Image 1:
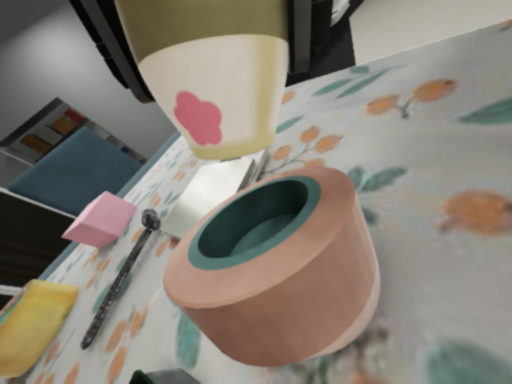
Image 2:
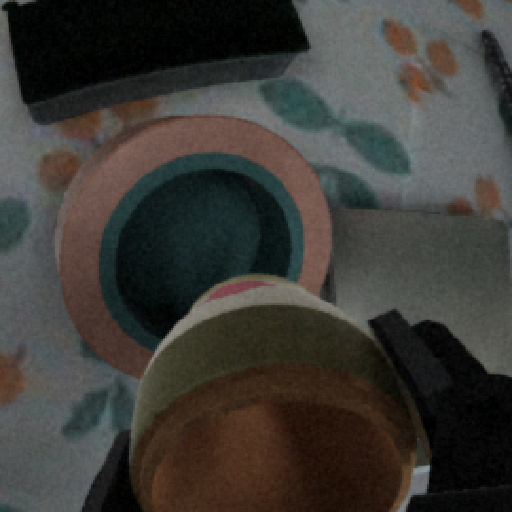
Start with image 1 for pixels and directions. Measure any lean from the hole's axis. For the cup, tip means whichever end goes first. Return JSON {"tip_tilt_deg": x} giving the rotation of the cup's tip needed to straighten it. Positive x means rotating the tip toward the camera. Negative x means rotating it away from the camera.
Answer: {"tip_tilt_deg": 12}

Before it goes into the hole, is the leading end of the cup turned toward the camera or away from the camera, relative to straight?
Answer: away

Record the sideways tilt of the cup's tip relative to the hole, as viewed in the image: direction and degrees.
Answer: Left, 16°

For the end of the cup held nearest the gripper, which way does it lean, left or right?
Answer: right

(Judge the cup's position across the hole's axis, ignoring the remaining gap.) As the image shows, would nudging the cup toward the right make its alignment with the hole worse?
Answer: Yes

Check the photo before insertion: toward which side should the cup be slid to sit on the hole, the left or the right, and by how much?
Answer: The left, 8.8 mm

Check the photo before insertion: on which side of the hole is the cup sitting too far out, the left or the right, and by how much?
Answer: The right, 8.8 mm

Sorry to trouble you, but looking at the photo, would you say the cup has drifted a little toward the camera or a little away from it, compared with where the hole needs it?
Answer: away

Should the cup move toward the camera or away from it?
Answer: toward
